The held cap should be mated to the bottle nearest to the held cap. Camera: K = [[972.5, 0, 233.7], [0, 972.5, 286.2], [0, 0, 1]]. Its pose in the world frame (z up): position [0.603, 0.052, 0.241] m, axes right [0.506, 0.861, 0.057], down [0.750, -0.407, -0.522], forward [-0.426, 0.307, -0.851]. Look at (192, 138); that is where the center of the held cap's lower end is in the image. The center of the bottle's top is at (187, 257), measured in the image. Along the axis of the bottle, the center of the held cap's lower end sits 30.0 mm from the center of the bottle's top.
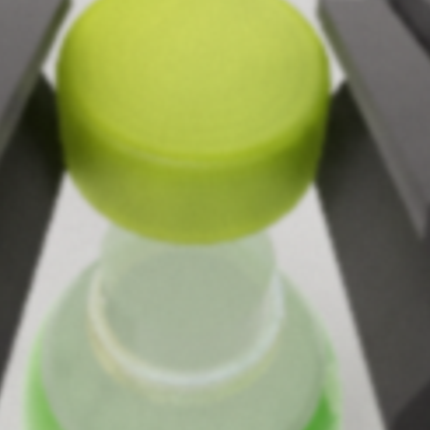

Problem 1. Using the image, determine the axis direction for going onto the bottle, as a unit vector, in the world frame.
[0.00, 0.00, -1.00]
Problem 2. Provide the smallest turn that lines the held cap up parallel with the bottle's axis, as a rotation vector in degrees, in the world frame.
[0, 0, 0]
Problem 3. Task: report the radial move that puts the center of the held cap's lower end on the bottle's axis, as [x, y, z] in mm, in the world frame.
[-2.6, 1.3, 0.0]
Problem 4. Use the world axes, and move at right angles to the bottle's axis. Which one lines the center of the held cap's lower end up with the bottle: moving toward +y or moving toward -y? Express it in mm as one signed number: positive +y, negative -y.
+1.3
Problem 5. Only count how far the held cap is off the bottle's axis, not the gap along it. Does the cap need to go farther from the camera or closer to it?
Farther from the camera, by 2.9 mm.
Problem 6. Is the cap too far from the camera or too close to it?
Too close to the camera, by 2.9 mm.
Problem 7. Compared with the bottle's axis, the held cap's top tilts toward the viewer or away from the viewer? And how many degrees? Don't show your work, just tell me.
0°
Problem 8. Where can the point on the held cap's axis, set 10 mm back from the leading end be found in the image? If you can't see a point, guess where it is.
(194, 78)
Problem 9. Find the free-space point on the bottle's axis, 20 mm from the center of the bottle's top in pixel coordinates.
(190, 171)
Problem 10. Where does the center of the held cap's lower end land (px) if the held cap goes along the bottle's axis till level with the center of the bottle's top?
(188, 273)
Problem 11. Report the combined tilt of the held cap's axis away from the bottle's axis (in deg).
0°
